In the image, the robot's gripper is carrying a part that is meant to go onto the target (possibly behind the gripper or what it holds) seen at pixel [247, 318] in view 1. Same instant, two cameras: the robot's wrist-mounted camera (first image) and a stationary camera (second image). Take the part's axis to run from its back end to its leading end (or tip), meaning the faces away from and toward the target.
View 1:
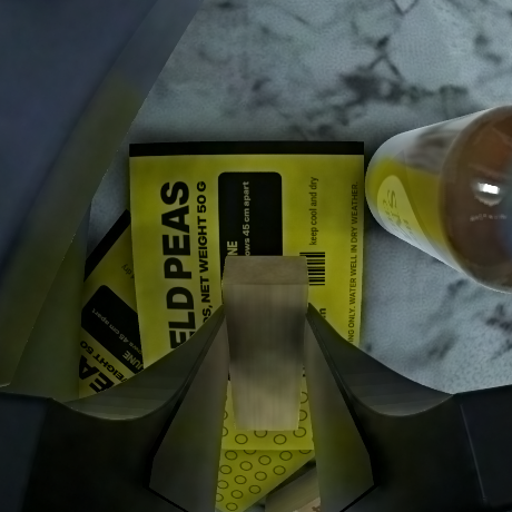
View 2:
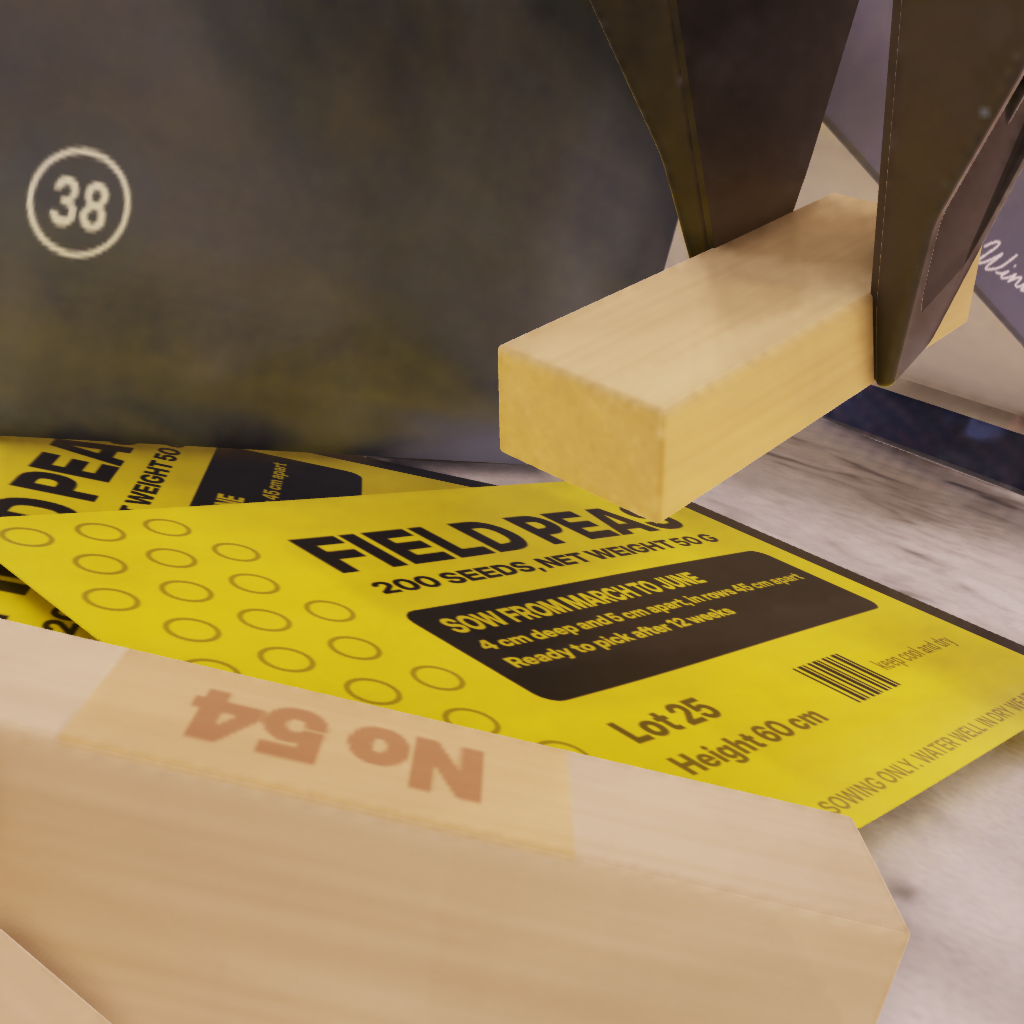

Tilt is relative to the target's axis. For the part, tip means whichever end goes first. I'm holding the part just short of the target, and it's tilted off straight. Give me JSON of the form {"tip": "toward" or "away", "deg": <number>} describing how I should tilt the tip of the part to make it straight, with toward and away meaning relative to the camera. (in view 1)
{"tip": "away", "deg": 22}

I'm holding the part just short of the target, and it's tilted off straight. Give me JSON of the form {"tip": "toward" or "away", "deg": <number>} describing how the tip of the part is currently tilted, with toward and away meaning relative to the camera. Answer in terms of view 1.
{"tip": "toward", "deg": 22}

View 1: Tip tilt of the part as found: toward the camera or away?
As found, the tip is tilted 22° toward the camera.

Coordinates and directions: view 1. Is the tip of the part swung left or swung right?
It's swung left.

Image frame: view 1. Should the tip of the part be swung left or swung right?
It should be swung right.

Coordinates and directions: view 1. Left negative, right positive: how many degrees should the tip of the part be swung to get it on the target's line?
3°

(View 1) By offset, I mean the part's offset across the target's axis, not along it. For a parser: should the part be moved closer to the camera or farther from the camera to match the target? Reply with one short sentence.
It should be moved farther from the camera.

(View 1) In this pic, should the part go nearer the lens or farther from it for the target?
Farther

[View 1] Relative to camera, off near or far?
Near

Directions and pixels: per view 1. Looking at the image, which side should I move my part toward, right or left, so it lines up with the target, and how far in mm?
Left, 8.8 mm
